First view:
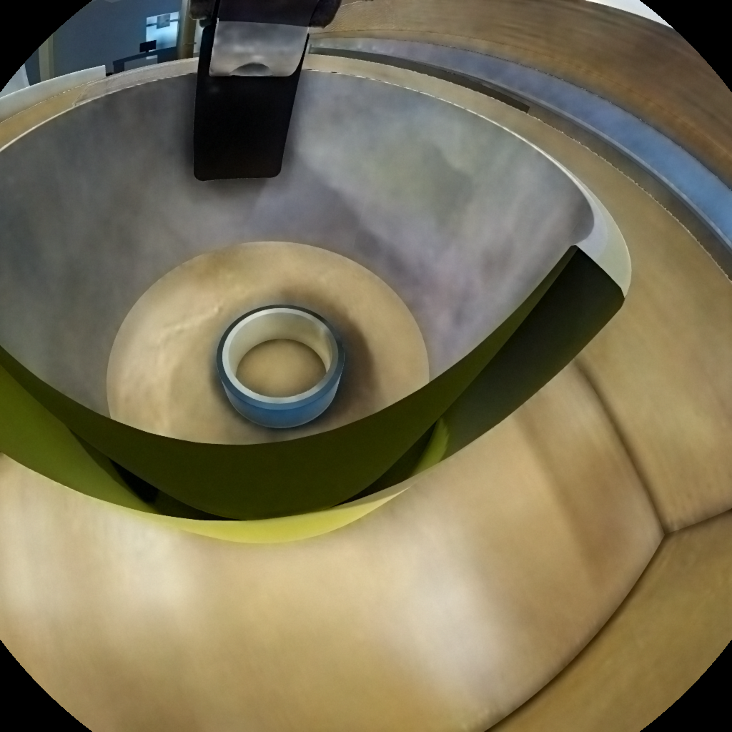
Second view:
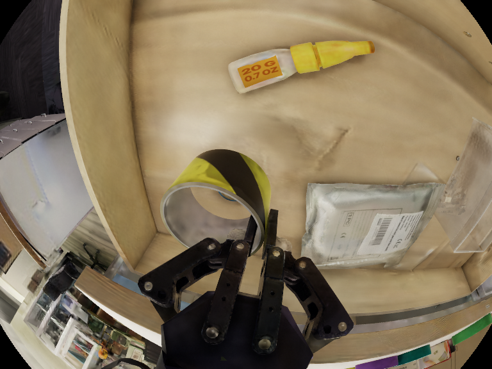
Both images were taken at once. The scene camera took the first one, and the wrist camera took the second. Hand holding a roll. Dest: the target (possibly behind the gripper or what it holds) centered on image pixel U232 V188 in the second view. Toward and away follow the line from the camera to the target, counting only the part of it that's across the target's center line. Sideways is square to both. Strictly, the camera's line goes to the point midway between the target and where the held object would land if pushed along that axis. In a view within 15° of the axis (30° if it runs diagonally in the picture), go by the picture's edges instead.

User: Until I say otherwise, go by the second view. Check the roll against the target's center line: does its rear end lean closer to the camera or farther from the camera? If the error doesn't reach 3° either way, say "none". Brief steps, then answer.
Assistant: Leading end at [226, 189]
50 mm back along its center line: [209, 226]
If it were straight, that would be at [210, 226]
The difference has a component of 0.3 px farther from the camera
At about 0.81 px/mm, that's 0.3 / 0.81 = 0.4 mm
Its rear end leans asin(0.4 / 50) = 0° that way
=> none
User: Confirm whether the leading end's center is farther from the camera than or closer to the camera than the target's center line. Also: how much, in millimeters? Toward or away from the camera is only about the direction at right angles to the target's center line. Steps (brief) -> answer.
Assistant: The second view: leading end at [226, 189], target at [232, 188]
The first view: leading end at [263, 339], target at [279, 350]
Let g be the gap along the axis, d the offset away from the second view's camera, and s the offset to the right in the second view
s ≈ -4.8 mm
In the second view it looks 3.8 mm out along the axis: 0.61 g + 0.79 d + 0.02 s = 3.8
In the first view it looks -3.6 mm across the axis (right is positive): 1.0 d + 0.08 s = -3.6
Solving: g = 10.6 mm, d = -3.2 mm
=> closer, 3.2 mm
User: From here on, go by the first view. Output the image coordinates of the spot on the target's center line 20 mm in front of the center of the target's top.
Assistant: [278, 295]
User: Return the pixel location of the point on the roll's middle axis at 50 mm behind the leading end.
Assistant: [264, 101]
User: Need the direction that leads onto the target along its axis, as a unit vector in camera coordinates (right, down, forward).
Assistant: [-0.20, 0.55, 0.81]
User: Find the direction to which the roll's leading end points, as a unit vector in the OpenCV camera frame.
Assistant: [-0.21, 0.55, 0.81]
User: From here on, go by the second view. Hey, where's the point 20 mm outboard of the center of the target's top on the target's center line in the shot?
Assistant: [227, 200]
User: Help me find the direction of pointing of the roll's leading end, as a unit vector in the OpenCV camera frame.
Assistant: [0.18, -0.55, 0.81]
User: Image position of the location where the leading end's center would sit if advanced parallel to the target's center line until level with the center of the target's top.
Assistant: [229, 184]
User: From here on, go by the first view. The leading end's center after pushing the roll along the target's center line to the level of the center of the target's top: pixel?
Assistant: [266, 365]
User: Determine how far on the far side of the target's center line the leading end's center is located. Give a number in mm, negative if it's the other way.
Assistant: -4.4
